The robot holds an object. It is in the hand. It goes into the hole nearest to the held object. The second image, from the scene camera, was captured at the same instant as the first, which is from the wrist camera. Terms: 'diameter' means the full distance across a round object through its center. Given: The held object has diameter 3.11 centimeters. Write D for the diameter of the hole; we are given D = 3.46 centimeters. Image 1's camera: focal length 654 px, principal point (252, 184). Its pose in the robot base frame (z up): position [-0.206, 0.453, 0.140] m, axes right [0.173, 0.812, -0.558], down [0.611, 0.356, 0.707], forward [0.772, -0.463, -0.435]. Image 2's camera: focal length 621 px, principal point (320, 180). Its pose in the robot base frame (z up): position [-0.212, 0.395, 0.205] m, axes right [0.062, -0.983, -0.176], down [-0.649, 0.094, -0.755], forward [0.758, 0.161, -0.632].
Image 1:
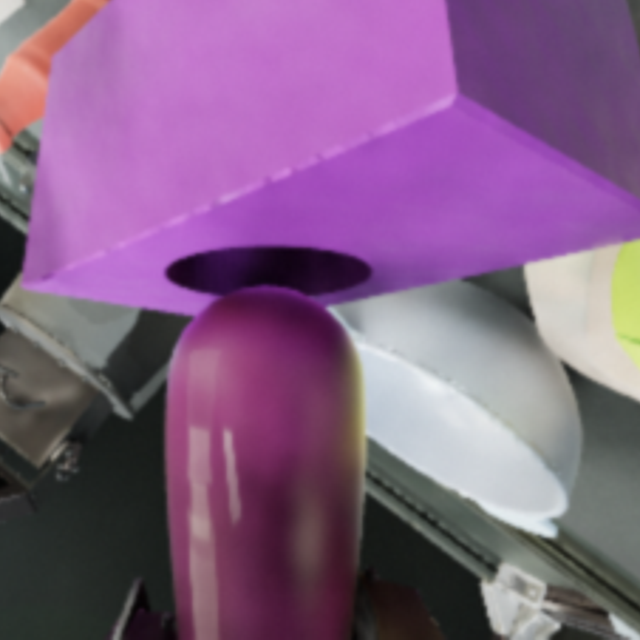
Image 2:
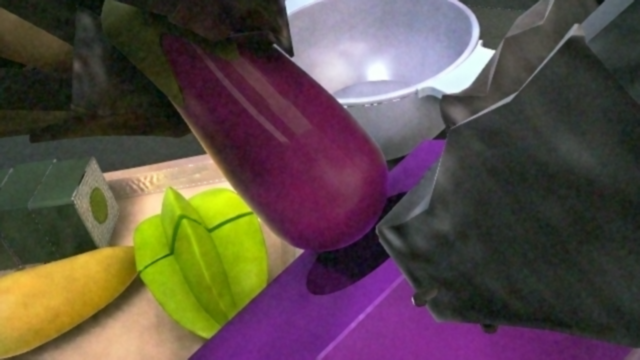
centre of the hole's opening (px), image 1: (268, 276)
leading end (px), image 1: (266, 290)
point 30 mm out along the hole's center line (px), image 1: (269, 471)
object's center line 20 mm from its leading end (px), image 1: (265, 415)
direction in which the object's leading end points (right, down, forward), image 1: [0.01, -0.89, 0.46]
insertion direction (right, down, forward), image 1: [0.00, -0.93, 0.38]
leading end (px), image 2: (362, 228)
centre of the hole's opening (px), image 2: (364, 240)
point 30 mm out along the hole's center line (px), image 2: (282, 141)
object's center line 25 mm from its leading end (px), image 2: (291, 152)
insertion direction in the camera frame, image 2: [0.62, 0.75, 0.23]
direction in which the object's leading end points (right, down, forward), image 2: [0.64, 0.70, 0.31]
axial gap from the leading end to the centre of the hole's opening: 2.1 mm
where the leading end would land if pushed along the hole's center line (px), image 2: (367, 235)
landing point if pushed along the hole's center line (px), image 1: (266, 278)

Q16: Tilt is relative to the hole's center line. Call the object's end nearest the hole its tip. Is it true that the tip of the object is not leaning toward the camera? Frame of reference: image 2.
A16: Yes

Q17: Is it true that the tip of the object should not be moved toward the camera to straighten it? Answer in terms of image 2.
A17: No

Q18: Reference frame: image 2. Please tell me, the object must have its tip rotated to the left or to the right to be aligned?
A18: To the left.

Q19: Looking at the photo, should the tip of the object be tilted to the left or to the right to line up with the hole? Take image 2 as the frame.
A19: To the left.
